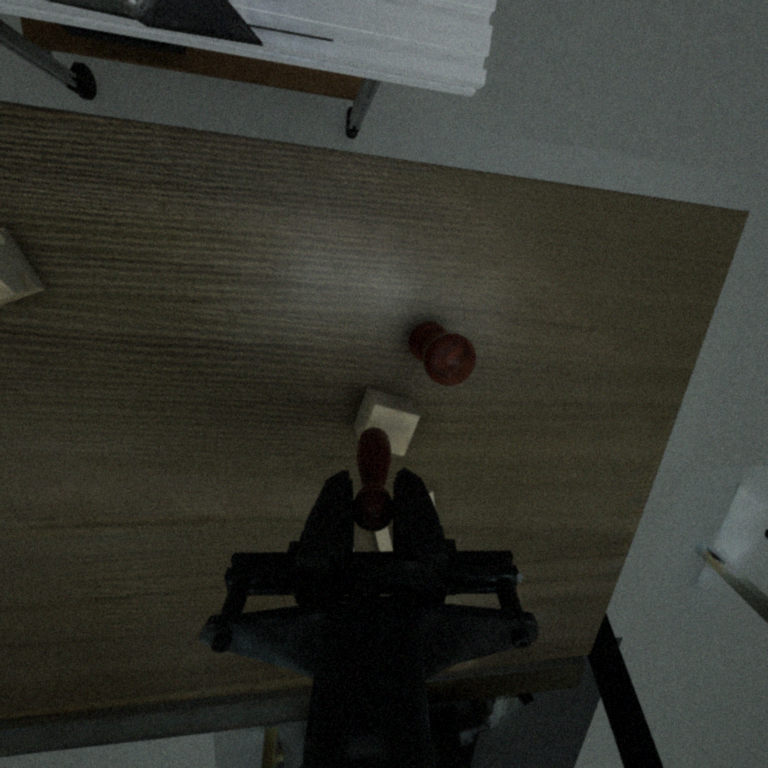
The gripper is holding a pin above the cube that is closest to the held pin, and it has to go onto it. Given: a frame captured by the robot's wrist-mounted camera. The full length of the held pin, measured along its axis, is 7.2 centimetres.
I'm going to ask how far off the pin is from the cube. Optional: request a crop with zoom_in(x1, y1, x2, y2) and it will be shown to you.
zoom_in(260, 350, 430, 520)
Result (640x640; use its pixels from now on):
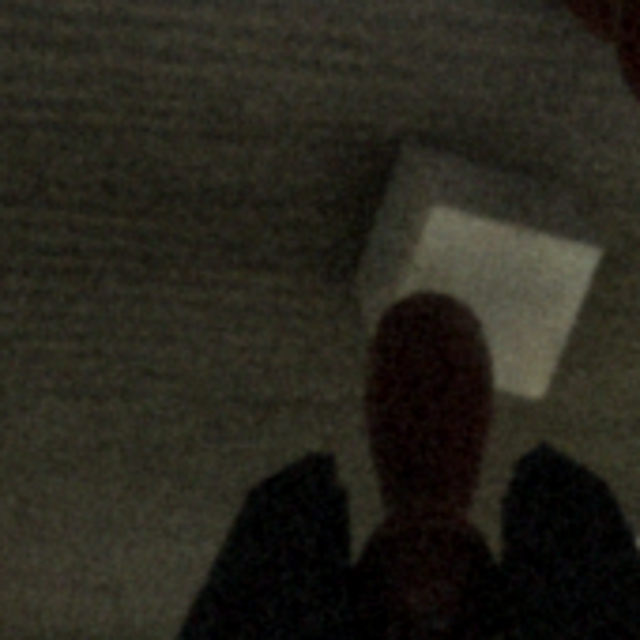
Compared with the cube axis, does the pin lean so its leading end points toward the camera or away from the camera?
Away
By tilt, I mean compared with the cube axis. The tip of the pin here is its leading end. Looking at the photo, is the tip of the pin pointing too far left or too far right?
It's pointing too far right.
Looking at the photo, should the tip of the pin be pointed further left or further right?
It should be pointed further left.
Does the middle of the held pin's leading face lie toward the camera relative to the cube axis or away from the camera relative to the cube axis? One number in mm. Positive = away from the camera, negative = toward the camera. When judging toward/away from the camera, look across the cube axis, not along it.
-4
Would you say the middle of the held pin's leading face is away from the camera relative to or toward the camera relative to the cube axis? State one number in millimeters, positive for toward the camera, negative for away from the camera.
4
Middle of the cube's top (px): [489, 306]
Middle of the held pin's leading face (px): [429, 339]
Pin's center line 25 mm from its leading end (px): [428, 423]
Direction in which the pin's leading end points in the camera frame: [-0.02, -0.33, 0.94]
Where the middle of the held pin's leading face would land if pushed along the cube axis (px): [420, 312]
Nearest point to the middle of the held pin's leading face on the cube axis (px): [501, 333]
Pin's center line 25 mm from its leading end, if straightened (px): [457, 423]
